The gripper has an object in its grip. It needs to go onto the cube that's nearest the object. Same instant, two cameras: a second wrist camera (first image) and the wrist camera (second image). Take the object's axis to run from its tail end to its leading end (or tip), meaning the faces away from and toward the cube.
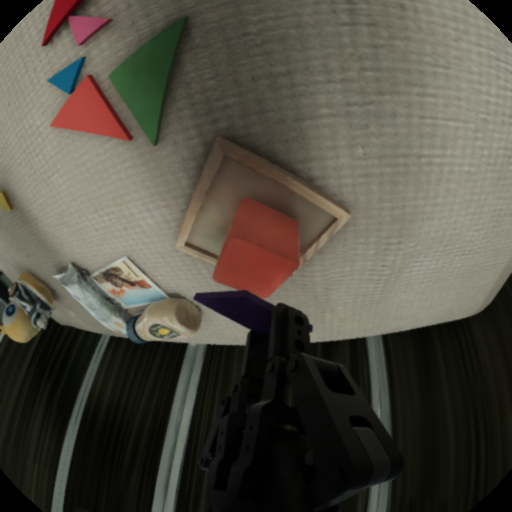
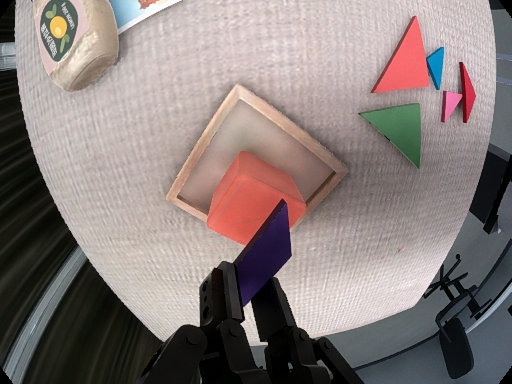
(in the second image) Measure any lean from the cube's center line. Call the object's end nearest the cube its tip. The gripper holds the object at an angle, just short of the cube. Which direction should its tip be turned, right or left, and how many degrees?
Right, 12 degrees
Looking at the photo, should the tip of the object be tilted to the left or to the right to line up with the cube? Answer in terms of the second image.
To the right.
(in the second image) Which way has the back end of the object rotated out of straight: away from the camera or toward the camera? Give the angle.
Toward the camera, 3°
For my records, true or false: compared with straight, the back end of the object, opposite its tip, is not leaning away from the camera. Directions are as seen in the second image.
True
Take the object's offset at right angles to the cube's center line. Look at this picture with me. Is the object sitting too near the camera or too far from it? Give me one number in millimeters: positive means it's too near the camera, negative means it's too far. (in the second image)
-5.6 mm
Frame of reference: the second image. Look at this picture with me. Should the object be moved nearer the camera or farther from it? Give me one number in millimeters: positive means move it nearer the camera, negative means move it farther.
+5.6 mm
